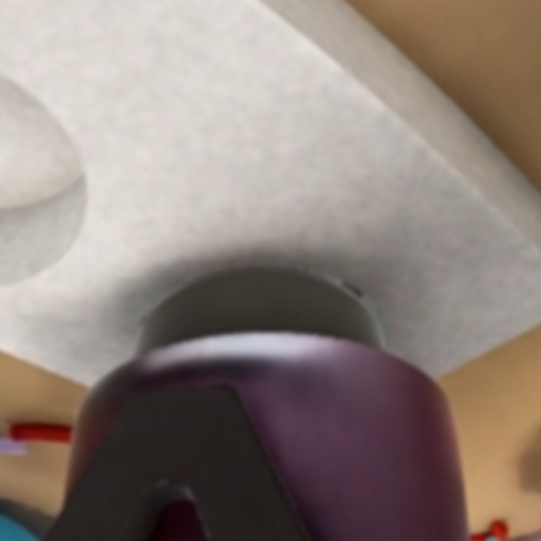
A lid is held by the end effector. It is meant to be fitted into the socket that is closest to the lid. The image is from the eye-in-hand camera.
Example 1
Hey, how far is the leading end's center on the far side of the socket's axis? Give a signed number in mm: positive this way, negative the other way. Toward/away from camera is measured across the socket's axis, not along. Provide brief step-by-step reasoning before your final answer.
Leading end at (259, 337), socket at (262, 352)
Gap along the axis ≈ 3.1 mm
Pushed straight in, it lands at (258, 324)
Its miss has a component of 28.3 px toward the camera
Scale that way ≈ 2.76 px/mm
Offset = 28.3 / 2.76 = 10.3 mm
=> -10.3
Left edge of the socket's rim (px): (134, 355)
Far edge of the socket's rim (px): (263, 414)
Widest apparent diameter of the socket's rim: 255 px
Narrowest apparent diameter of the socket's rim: 145 px
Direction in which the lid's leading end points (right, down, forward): [0.00, -0.80, 0.59]
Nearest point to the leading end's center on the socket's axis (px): (262, 364)
